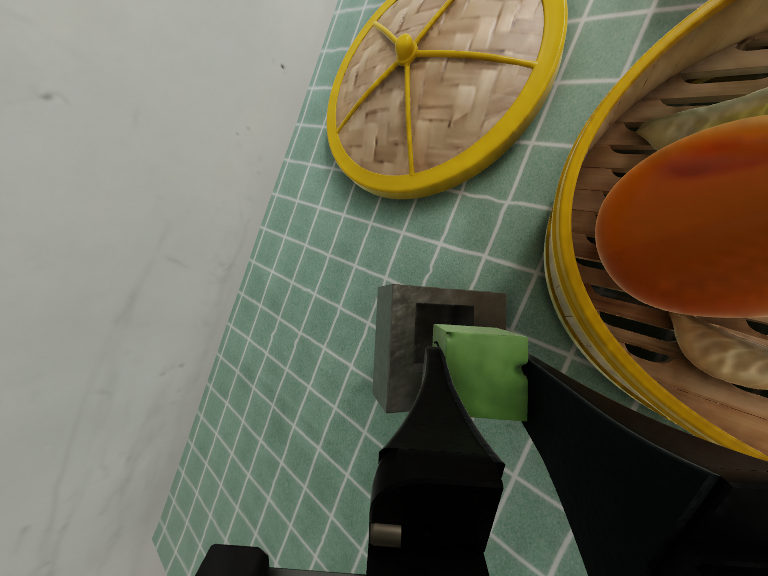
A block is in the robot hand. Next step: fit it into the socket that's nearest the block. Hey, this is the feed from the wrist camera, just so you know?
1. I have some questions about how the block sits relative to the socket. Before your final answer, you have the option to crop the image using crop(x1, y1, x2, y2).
crop(400, 270, 590, 460)
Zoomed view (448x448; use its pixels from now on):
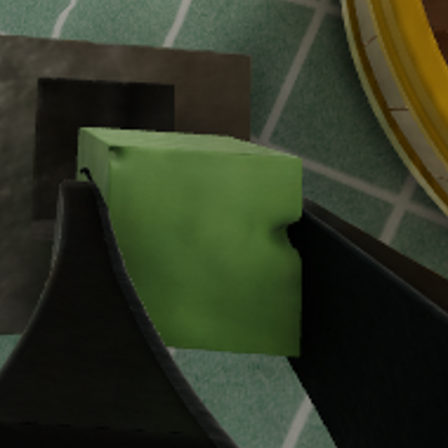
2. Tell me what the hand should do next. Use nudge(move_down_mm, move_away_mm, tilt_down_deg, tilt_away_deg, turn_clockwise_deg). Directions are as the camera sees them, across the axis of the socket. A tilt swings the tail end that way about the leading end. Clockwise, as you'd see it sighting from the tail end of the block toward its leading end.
nudge(-7.5, -8.8, -6, 17, 0)
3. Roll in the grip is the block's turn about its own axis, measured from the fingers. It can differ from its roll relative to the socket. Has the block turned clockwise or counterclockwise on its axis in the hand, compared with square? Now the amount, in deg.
Clockwise, 0.6°
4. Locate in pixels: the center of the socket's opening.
(107, 159)
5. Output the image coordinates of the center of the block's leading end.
(150, 207)
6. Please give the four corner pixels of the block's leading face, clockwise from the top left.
(78, 126), (229, 135), (223, 289), (70, 279)
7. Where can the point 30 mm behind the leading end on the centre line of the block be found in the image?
(204, 248)
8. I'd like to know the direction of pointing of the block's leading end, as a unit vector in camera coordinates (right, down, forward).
[0.01, 0.05, 1.00]
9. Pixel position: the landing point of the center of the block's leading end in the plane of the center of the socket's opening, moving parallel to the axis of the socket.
(129, 199)
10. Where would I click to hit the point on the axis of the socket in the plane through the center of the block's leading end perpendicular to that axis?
(126, 164)
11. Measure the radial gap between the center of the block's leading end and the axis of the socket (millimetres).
11.5 mm
